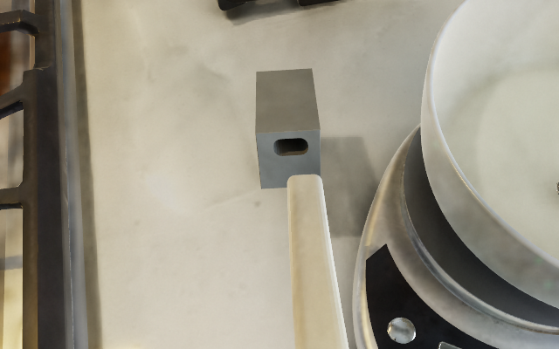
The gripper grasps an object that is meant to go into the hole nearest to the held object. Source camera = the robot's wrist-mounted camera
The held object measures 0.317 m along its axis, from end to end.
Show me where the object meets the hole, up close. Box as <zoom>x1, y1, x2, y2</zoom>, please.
<zoom>220, 60, 440, 280</zoom>
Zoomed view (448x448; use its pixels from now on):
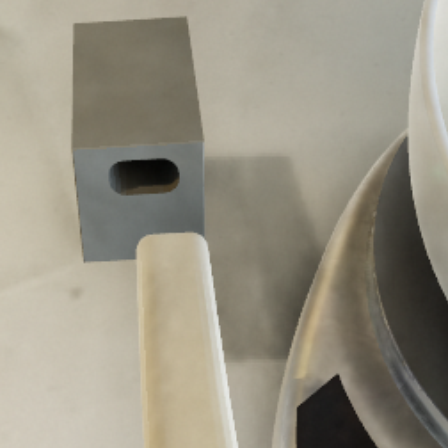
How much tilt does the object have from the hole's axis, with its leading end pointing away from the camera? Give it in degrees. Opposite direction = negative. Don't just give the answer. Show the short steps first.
Leading end at [171, 244]
50 mm back along its center line: [185, 390]
If it were straight, that would be at [187, 427]
The difference has a component of 33.1 px toward the camera
At about 3.72 px/mm, that's 33.1 / 3.72 = 8.9 mm
Its back end leans asin(8.9 / 50) = 10° that way, so its leading end points away from the camera
Final answer: 10
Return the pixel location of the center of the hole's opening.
[143, 177]
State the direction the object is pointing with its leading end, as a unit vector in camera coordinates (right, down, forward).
[-0.01, -0.50, 0.86]
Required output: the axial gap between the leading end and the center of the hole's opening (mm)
23.9 mm
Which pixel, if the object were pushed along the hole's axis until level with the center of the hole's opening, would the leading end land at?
[165, 175]
